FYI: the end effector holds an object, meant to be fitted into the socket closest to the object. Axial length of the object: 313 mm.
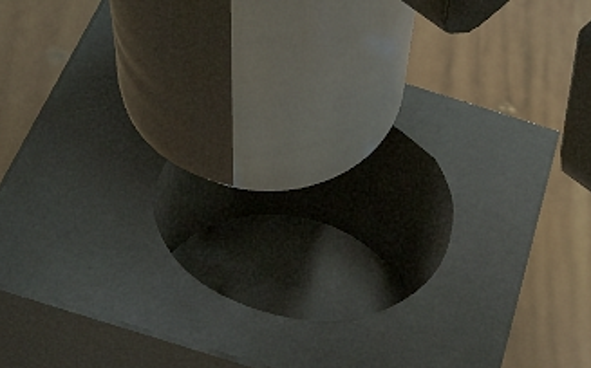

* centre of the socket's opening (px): [307, 201]
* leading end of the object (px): [263, 76]
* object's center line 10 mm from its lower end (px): [264, 41]
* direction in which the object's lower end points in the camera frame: [-0.11, 0.45, 0.89]
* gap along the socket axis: 0.0070 m
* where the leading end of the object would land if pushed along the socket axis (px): [258, 106]

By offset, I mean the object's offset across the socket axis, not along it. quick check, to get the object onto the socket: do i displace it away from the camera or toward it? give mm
toward the camera, 18.7 mm

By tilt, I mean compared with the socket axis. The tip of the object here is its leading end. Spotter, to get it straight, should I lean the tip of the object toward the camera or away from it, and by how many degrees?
Toward the camera, 11°

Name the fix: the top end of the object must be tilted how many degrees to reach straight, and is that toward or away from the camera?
11 degrees away from the camera

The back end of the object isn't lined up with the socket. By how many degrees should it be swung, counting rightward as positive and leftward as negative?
+5°

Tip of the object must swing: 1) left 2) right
1
